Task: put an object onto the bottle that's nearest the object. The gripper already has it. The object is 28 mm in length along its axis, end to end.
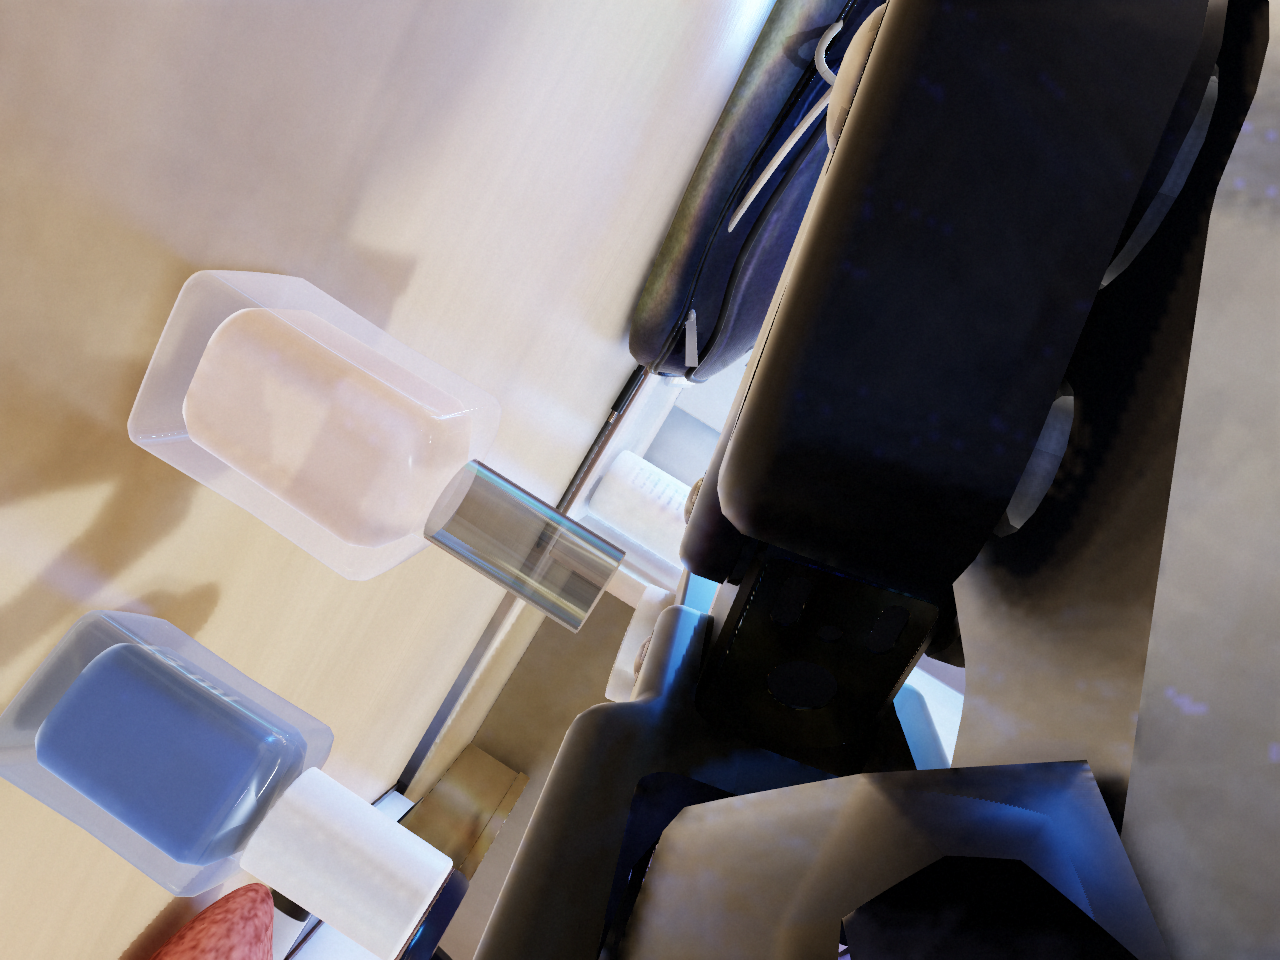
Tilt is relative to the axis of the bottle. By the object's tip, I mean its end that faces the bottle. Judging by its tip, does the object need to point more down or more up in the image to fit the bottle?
up
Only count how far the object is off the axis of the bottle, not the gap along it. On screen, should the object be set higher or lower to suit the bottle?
higher
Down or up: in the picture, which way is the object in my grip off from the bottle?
down
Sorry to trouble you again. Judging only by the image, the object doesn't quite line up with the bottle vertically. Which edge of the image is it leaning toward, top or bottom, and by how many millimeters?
Bottom, 3.6 mm
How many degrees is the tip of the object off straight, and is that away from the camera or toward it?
6°, away from the camera
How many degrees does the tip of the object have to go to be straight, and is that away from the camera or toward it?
6°, toward the camera
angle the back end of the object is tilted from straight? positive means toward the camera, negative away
+6°
